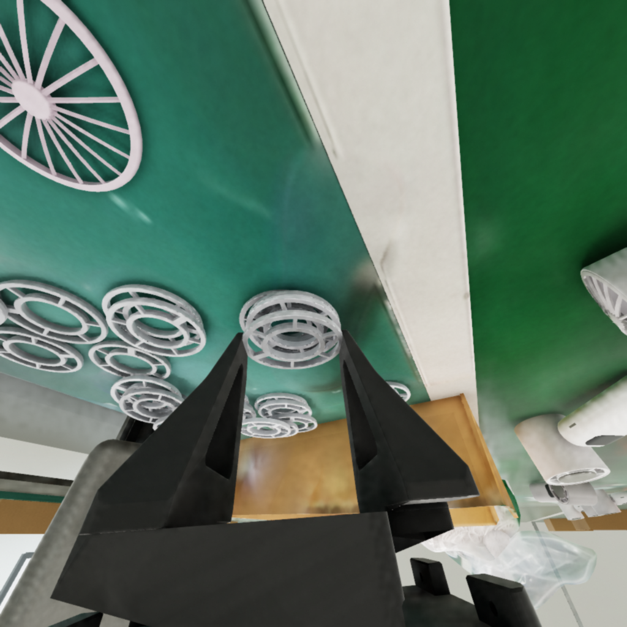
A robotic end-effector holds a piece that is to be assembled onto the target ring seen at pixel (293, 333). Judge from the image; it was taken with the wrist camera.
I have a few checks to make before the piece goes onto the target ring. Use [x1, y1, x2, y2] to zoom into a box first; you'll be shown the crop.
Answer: [200, 230, 370, 400]
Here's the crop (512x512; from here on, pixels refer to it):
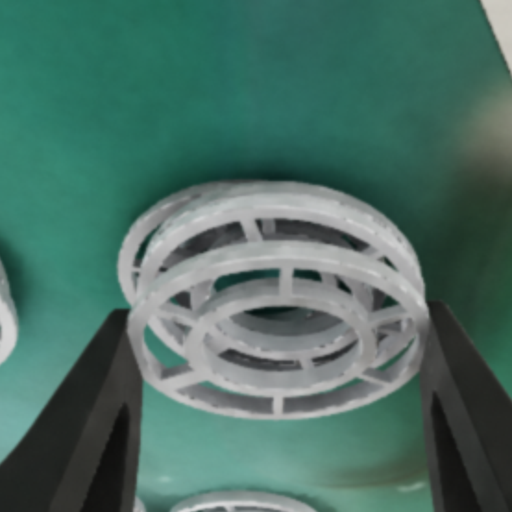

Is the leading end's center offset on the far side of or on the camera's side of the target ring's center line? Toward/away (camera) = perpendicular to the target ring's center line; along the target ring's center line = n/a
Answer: camera's side

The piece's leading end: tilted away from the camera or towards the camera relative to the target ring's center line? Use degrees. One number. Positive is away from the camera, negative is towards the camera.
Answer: -3

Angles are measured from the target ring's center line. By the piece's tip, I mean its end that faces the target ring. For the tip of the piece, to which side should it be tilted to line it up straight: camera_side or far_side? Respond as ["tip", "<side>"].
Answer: ["tip", "far_side"]

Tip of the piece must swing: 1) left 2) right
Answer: 2

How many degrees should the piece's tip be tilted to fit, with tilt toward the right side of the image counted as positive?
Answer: 4°

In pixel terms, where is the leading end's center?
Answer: (281, 330)

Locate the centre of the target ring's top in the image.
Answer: (281, 311)

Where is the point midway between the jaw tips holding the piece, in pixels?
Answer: (281, 323)

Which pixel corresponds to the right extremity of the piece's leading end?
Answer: (422, 331)

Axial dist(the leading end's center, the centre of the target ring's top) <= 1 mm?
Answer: no

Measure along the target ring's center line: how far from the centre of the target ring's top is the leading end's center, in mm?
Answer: 6.0 mm

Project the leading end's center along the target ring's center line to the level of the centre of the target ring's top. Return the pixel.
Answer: (283, 303)

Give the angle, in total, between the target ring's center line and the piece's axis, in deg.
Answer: 5
